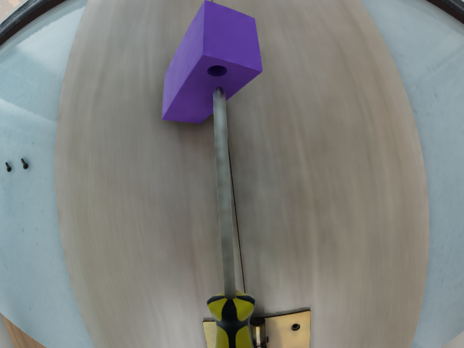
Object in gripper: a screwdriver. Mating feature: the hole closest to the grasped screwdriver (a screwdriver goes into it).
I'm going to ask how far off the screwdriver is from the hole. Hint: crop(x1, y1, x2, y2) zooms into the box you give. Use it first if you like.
crop(150, 40, 280, 170)
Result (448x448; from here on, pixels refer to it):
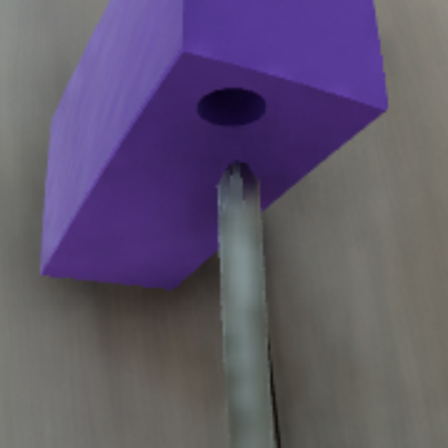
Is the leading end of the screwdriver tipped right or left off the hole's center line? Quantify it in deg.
left, 1°
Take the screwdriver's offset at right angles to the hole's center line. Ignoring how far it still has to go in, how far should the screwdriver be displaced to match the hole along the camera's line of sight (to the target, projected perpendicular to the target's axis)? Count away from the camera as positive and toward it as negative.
-7 mm
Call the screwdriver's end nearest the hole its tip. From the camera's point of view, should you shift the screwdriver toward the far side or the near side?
The near side
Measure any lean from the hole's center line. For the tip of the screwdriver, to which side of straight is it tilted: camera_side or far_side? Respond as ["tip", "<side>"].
["tip", "camera_side"]
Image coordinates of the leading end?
[237, 162]
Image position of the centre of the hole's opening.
[231, 107]
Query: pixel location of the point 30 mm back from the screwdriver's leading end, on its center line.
[247, 397]
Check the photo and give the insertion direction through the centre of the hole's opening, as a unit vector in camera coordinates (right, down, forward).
[-0.05, -0.99, 0.12]
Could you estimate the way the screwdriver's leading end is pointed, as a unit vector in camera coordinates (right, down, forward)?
[-0.05, -1.00, 0.05]
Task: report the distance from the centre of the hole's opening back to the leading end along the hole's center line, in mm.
3 mm
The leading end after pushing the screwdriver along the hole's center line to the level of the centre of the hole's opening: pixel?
[236, 139]
